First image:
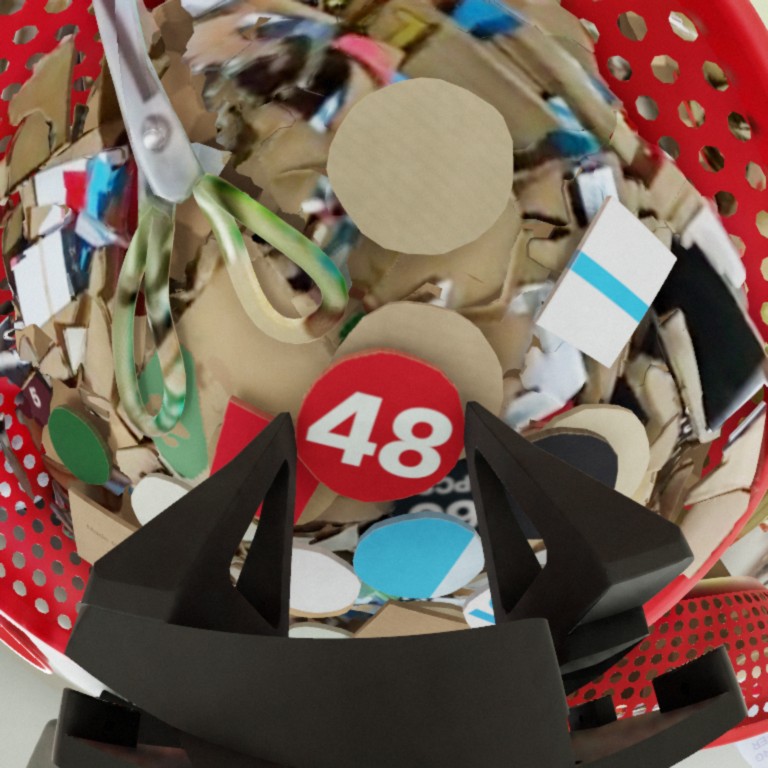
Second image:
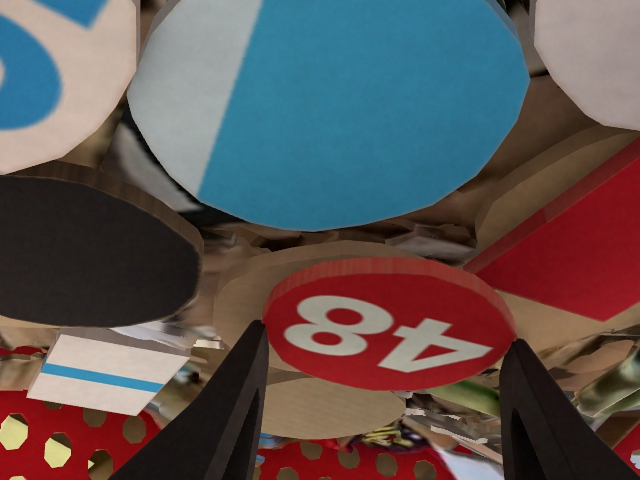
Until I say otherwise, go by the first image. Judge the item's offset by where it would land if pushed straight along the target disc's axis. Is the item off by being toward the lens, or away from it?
Away from the lens, 10 mm.
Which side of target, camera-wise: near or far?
Far.
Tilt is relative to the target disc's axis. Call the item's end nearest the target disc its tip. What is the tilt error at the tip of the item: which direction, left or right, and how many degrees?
Left, 6°
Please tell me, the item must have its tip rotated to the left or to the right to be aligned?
To the right.
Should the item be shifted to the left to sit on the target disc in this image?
No
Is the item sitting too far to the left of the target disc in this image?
Yes
